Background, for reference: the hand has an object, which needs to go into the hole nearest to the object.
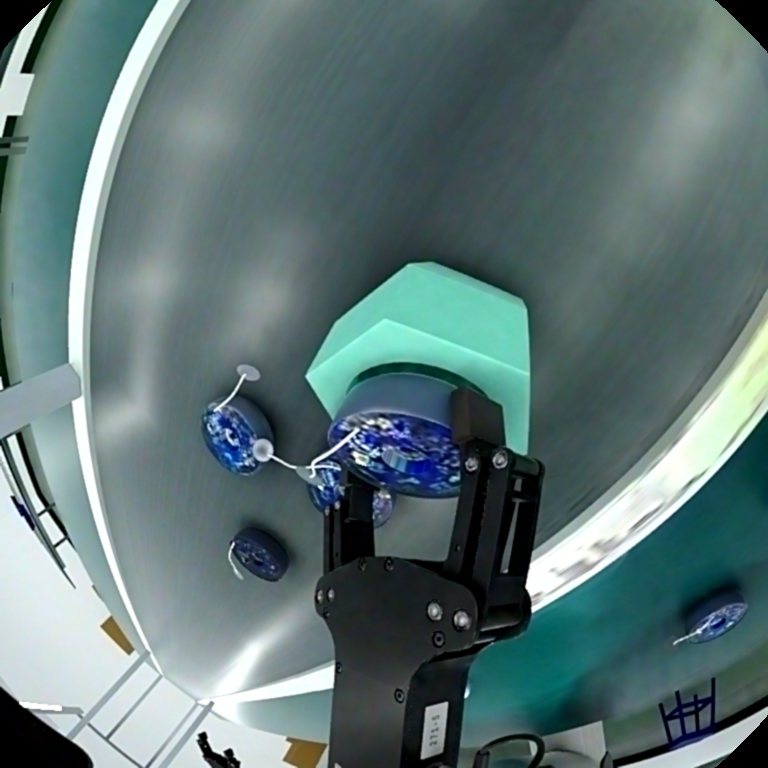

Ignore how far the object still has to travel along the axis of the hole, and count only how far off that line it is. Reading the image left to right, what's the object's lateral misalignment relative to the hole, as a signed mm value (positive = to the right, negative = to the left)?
-1 mm
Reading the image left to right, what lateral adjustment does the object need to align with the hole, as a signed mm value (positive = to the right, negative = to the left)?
+1 mm
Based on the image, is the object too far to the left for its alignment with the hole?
Yes
